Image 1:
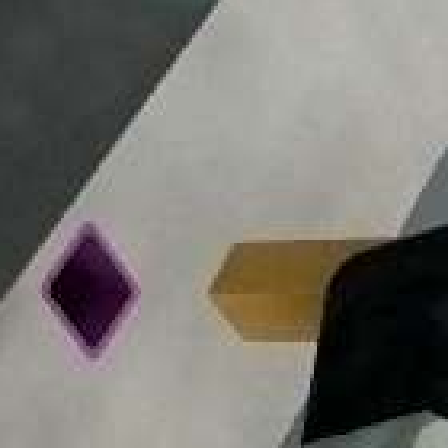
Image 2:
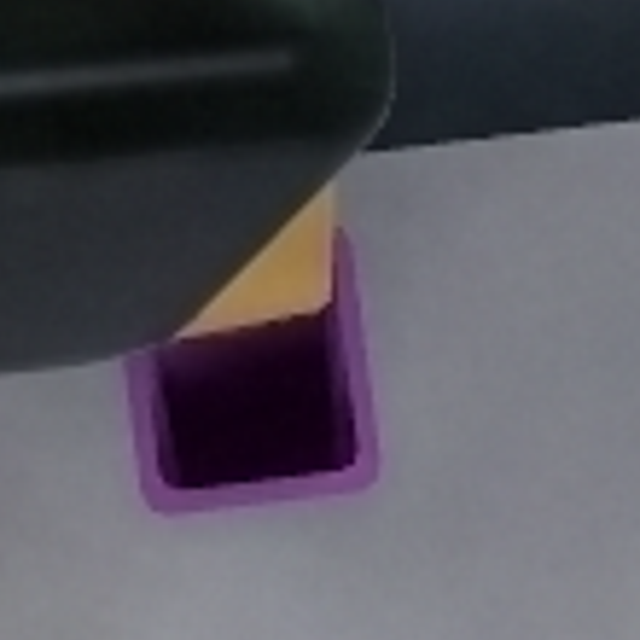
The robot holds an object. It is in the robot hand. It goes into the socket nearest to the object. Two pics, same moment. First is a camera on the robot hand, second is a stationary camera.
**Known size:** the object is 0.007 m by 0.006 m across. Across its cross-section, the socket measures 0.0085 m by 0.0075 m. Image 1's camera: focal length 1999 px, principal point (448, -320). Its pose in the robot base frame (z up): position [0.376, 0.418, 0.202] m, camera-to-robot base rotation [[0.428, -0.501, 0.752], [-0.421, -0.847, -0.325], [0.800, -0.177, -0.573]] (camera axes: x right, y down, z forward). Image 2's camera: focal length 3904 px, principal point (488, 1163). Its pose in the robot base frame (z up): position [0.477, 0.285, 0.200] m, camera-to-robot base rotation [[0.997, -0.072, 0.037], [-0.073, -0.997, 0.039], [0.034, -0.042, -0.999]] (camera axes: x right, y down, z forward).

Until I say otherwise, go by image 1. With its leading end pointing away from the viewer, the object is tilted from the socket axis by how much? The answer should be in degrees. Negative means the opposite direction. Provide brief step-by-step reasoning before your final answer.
Leading end at (241, 291)
10 mm back along its center line: (327, 290)
If it were straight, that would be at (326, 291)
The difference has a component of 0.6 px away from the viewer
At about 7.45 px/mm, that's 0.6 / 7.45 = 0.1 mm
Its back end leans asin(0.1 / 10) = 1° that way, so its leading end points toward the viewer
Answer: -1
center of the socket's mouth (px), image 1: (91, 290)
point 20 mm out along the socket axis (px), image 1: (246, 290)
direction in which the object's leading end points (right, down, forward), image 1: [-0.80, 0.18, 0.57]
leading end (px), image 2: (221, 219)
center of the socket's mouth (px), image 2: (246, 369)
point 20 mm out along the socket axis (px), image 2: (229, 216)
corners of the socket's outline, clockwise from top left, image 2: (132, 269), (331, 245), (361, 468), (161, 493)
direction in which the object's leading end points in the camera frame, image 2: [-0.04, 0.04, 1.00]
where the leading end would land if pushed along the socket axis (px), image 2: (239, 368)
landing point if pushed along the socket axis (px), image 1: (89, 292)
